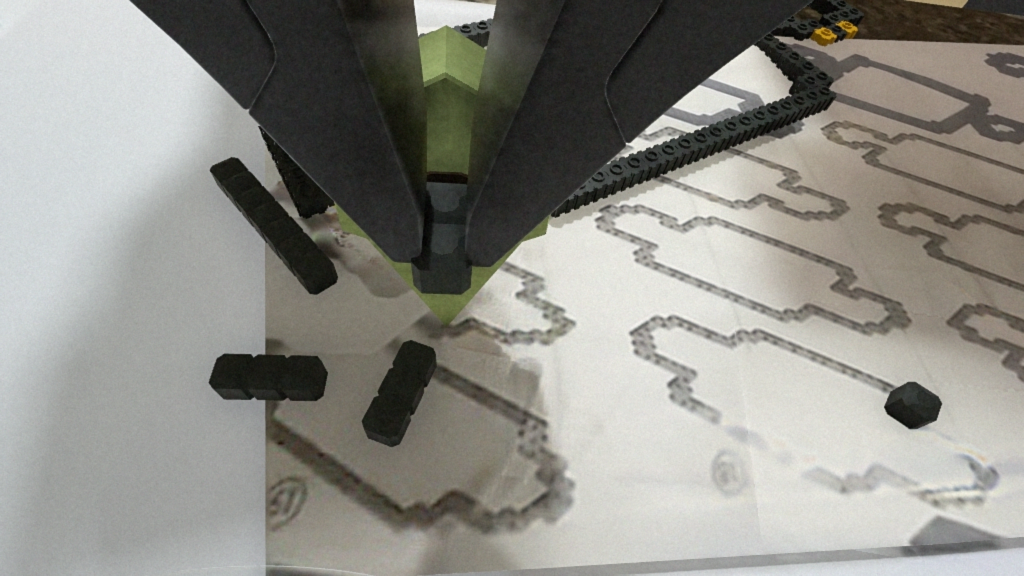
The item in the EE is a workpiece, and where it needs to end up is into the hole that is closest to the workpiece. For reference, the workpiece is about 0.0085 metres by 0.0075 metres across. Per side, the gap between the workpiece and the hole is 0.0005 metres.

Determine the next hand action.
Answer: Tilt the workpiece's rear end 4° closer to the camera, pivoting on its leading end. Move the workpiece 7.4 mm farther from the camera. Then push it straight in.
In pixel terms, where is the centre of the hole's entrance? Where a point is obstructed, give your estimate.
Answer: x=445, y=191
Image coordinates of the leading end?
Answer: x=446, y=195
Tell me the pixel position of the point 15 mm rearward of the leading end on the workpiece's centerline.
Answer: x=441, y=276
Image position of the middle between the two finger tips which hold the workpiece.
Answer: x=447, y=234
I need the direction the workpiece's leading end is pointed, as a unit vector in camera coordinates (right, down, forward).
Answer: [-0.02, -0.87, 0.50]
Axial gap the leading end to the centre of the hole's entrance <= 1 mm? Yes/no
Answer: No
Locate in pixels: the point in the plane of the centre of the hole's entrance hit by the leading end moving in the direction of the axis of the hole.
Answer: x=447, y=160
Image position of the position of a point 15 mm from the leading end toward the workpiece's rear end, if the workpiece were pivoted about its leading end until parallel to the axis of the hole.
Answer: x=445, y=273
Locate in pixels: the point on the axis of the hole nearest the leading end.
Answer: x=445, y=226
